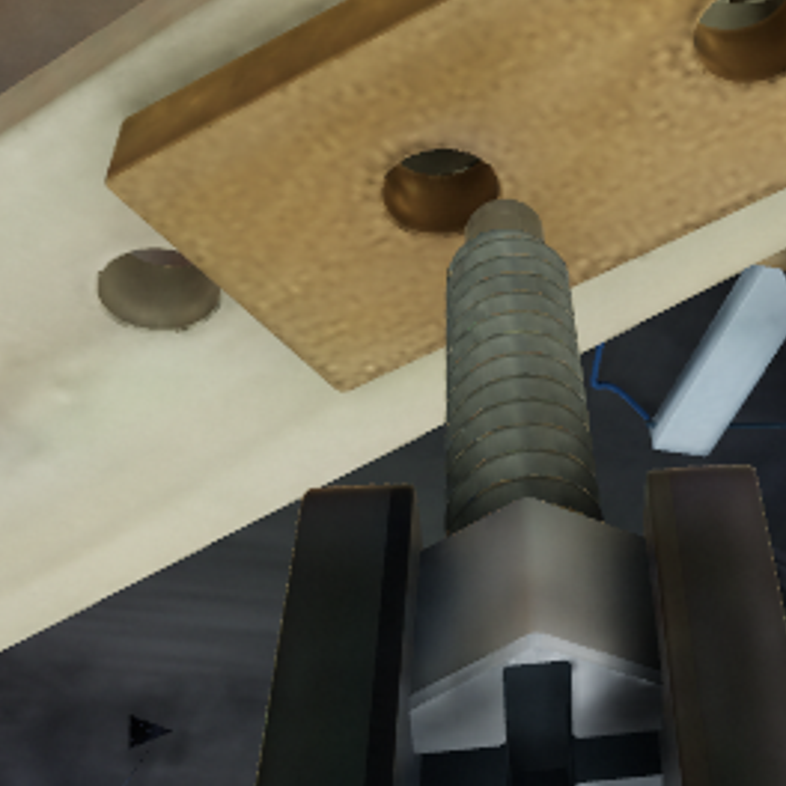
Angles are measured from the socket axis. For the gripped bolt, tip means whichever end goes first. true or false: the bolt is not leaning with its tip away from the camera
false

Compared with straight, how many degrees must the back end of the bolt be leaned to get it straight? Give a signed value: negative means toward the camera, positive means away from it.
+11°

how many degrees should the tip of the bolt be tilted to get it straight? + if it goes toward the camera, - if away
+11°

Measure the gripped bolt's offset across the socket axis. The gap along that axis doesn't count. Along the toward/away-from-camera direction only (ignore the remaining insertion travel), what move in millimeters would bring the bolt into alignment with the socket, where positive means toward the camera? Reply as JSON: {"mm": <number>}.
{"mm": -5.7}

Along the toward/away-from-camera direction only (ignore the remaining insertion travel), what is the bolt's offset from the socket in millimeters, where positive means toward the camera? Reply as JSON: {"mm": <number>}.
{"mm": 5.7}

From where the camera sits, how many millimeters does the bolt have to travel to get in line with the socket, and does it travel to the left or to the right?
6.0 mm, to the left

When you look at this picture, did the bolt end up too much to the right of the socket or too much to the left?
right
